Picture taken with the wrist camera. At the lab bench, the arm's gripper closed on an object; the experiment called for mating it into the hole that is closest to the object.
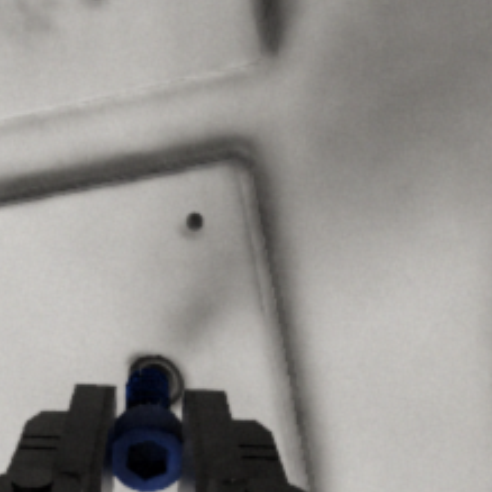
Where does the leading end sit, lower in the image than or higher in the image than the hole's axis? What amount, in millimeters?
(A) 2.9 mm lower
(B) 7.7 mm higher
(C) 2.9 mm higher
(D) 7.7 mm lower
C

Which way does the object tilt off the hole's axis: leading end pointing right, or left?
Left

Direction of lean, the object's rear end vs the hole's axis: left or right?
Right

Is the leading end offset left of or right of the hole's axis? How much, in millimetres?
1.5 mm right

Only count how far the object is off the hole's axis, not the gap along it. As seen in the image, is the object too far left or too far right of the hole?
Too far right

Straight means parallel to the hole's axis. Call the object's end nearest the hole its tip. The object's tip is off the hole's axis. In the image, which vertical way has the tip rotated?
Up

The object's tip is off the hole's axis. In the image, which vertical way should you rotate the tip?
Down

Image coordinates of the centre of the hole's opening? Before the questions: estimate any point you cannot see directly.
(155, 382)

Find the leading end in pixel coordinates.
(147, 385)

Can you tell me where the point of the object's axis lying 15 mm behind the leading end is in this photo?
(147, 422)

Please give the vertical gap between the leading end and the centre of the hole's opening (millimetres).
9.6

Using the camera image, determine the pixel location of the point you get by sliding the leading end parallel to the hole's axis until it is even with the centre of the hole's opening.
(162, 369)

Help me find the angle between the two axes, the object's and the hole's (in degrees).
18
